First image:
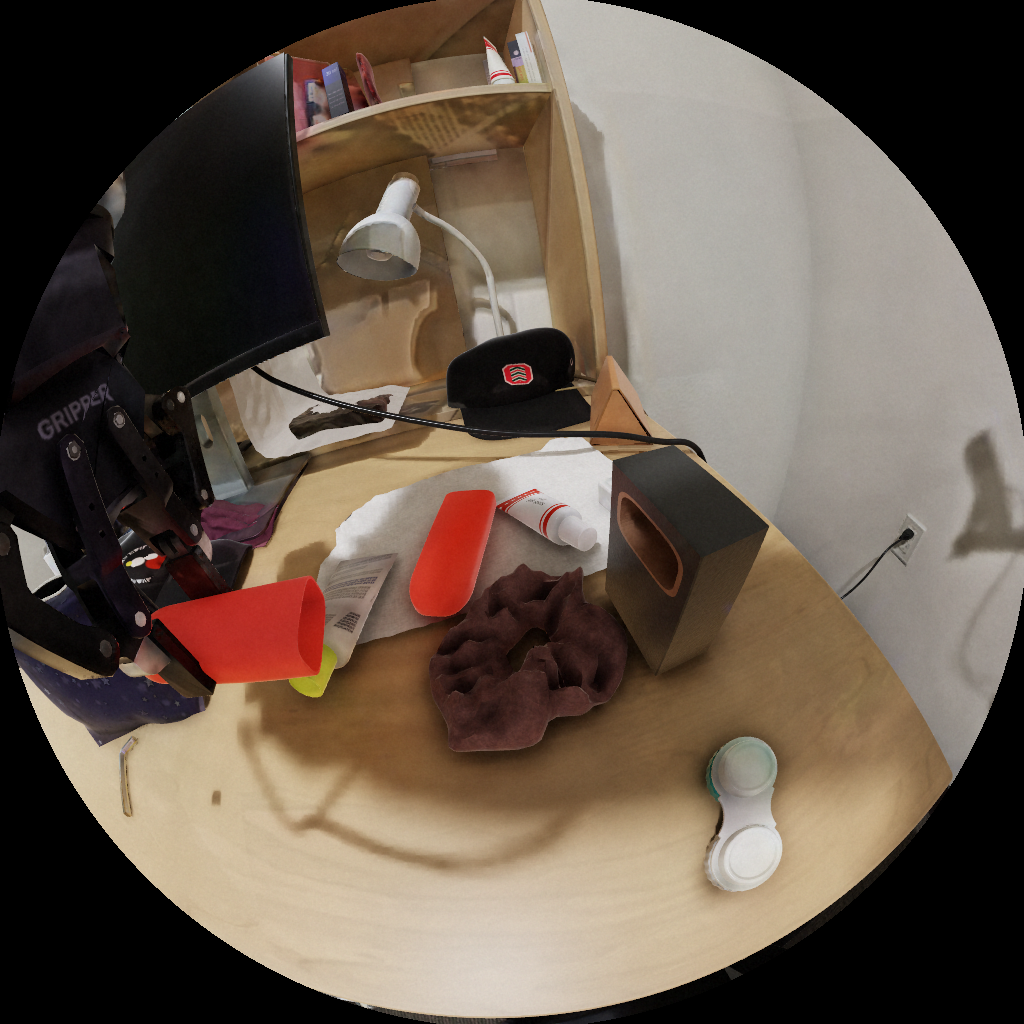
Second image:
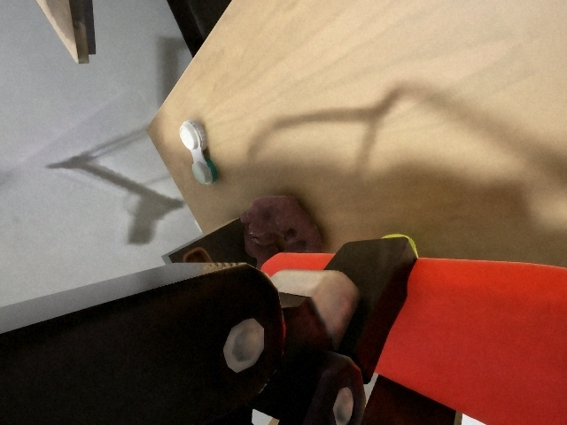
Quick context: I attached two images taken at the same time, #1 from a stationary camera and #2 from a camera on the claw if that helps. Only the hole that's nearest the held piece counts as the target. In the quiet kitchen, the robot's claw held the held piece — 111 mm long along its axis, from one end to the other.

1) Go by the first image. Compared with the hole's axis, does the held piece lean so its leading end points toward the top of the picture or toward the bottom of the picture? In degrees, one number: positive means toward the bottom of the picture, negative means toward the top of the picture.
2.7

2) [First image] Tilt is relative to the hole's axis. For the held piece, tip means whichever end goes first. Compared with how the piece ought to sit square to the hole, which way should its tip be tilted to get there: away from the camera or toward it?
Toward it

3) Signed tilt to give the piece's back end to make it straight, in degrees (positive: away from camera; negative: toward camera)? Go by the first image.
+3.5°

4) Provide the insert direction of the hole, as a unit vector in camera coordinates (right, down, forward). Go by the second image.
[-0.62, 0.17, 0.76]

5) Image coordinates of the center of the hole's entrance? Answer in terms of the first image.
(646, 541)

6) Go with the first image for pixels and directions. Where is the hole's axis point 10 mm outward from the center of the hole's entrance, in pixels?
(624, 549)

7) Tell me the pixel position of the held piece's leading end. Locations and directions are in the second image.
(286, 291)

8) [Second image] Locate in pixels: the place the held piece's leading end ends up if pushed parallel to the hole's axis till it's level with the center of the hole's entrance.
(200, 277)

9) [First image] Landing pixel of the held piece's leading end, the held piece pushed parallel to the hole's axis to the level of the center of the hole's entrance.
(642, 528)

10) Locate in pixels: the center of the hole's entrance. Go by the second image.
(202, 271)

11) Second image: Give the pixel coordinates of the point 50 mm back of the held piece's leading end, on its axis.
(371, 313)

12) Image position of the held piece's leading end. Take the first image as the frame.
(312, 623)

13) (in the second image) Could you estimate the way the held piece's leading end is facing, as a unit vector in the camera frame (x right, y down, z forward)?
[-0.57, 0.14, 0.81]

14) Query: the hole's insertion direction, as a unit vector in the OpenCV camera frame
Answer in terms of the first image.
[0.95, -0.27, 0.13]

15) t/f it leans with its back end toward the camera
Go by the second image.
true

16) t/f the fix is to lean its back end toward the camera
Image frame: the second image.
false
